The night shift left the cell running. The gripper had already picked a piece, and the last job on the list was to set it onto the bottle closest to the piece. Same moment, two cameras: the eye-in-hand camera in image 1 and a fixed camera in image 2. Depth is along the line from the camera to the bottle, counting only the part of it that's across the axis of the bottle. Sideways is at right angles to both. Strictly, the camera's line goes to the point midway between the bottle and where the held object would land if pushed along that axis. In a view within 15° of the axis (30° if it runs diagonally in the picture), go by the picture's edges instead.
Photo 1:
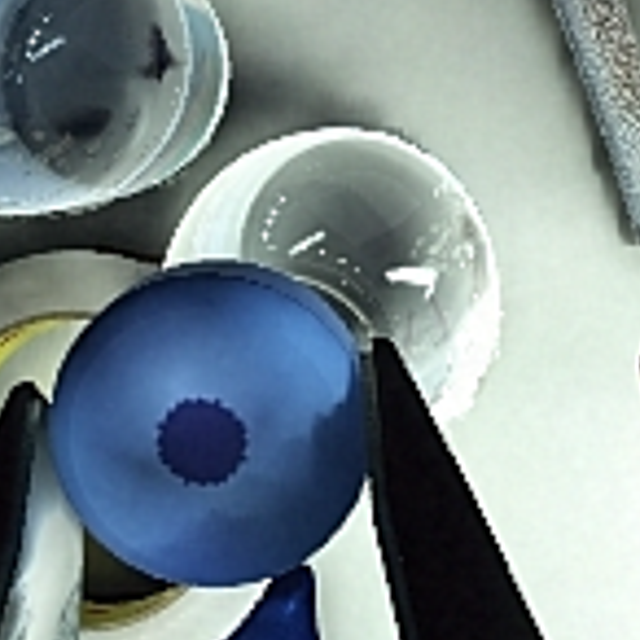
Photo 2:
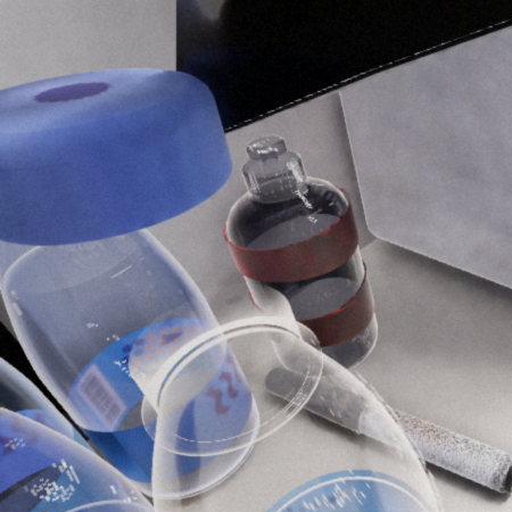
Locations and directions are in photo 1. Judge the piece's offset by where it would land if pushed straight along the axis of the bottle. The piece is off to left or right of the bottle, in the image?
Left
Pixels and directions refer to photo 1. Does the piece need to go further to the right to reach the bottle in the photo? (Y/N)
Y
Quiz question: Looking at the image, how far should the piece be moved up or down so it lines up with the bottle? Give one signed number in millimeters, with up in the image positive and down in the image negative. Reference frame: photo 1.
-3.2 mm
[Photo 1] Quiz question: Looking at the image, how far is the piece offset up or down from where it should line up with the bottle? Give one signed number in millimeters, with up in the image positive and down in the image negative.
+3.2 mm
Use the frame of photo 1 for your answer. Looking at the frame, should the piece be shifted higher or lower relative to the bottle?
Lower
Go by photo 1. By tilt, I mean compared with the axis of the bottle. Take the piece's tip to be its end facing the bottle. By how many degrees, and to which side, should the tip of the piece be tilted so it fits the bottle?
3.7° to the right
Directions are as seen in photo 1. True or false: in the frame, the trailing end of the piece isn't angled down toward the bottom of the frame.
False
